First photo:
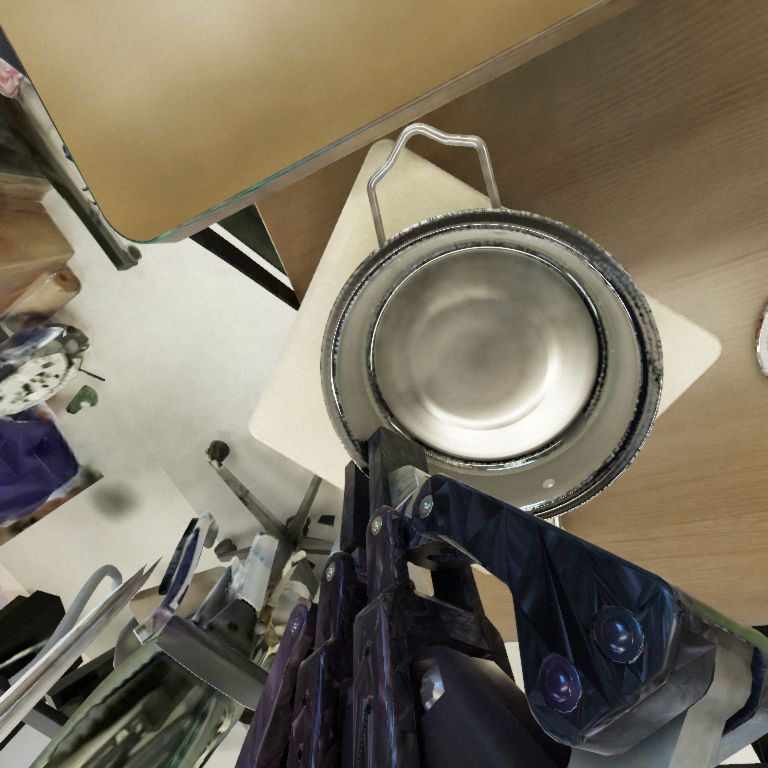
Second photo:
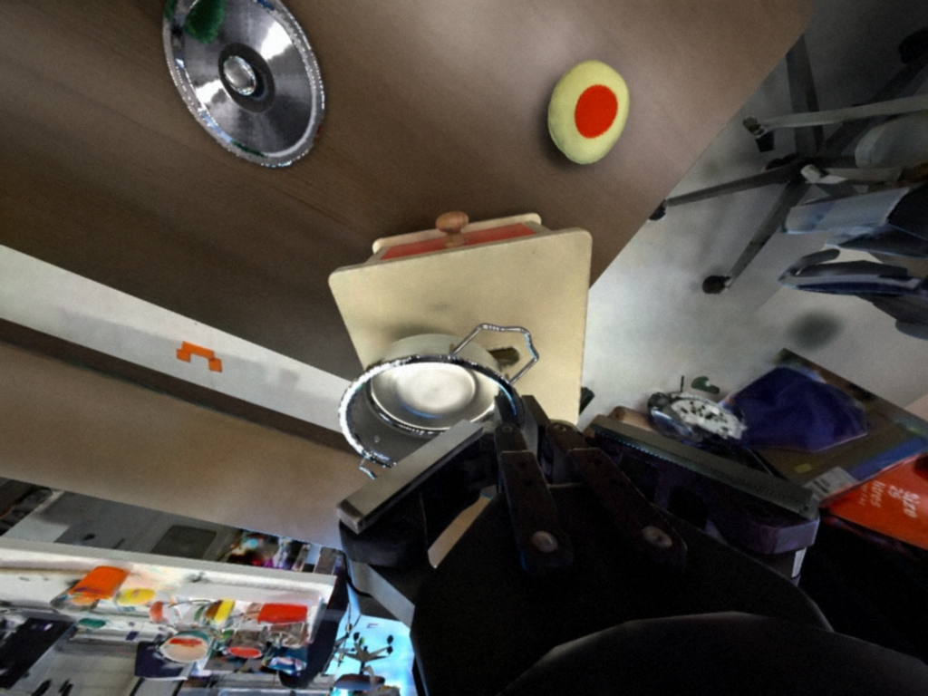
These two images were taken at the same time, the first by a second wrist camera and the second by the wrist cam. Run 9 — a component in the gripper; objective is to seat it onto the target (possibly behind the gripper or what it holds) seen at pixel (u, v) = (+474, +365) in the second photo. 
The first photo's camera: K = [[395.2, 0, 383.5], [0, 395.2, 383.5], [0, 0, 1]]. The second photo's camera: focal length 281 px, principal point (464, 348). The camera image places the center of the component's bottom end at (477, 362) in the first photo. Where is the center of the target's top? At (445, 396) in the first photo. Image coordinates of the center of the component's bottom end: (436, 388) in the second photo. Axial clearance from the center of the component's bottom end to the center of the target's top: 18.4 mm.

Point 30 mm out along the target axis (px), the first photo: (440, 428)
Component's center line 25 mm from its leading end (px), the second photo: (434, 420)
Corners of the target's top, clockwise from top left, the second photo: (322, 275), (594, 229), (578, 427), (397, 451)
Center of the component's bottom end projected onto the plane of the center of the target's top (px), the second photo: (437, 371)
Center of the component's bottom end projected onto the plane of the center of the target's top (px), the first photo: (477, 348)

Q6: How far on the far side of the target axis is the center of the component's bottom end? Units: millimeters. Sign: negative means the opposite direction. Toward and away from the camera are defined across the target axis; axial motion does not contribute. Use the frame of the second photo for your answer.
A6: 4.6

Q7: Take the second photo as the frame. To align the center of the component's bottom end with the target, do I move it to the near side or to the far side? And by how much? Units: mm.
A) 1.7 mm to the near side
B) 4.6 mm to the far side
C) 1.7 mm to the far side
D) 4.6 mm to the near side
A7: D

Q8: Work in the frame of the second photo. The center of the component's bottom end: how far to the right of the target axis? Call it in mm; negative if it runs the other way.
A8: -24.9

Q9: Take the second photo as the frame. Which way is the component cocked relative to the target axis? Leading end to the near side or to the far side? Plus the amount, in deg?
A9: Near side, 5°

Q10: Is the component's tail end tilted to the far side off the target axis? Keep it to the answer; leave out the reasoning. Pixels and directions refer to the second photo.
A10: Yes
